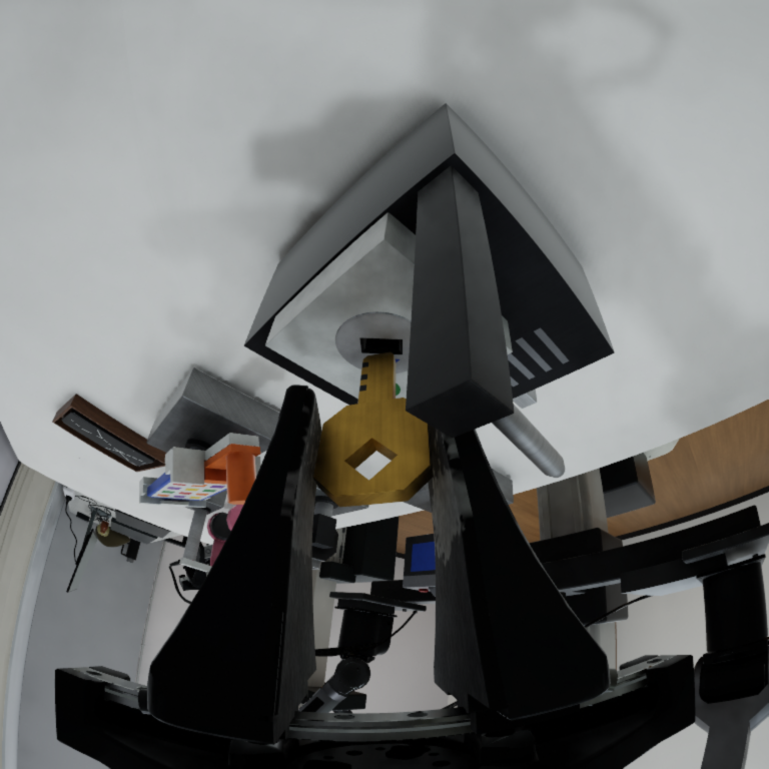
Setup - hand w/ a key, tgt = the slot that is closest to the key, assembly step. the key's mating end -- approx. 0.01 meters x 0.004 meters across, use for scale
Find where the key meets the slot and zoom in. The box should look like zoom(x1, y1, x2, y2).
zoom(330, 330, 480, 480)
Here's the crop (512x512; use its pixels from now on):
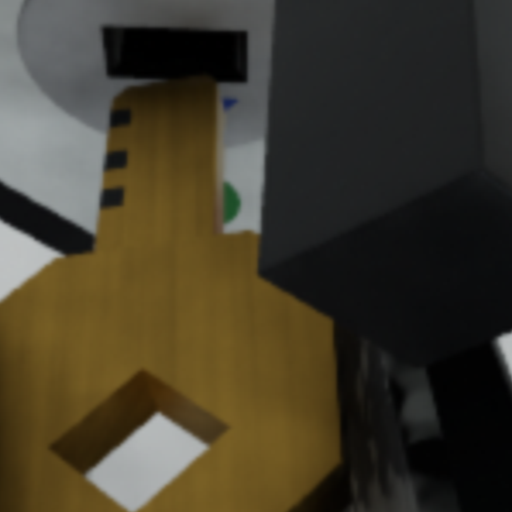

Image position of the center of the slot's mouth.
(175, 54)

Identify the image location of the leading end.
(169, 87)

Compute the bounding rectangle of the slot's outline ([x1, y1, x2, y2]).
[108, 30, 240, 78]

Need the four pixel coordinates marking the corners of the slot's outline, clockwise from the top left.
(108, 30), (240, 35), (240, 78), (113, 73)

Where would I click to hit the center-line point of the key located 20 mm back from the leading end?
(160, 230)

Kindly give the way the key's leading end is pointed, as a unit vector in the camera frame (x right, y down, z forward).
[0.03, -0.64, 0.76]

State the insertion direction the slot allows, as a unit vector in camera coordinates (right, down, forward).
[0.09, -0.81, 0.58]

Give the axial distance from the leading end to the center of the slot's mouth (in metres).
0.0018

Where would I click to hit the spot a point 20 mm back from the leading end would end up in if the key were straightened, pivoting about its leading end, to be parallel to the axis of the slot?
(147, 268)

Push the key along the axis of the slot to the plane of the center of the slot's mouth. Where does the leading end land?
(171, 73)

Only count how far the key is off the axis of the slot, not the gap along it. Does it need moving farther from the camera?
No.

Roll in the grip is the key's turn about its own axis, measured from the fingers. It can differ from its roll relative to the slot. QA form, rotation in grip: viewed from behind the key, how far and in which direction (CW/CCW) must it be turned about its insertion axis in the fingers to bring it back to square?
15° CW

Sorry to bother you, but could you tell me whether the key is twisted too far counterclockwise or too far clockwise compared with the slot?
Counterclockwise

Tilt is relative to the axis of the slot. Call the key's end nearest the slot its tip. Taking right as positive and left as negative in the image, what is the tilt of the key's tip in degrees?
-2°

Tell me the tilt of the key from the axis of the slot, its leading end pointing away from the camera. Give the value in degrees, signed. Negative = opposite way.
15

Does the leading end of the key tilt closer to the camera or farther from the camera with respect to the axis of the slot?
farther
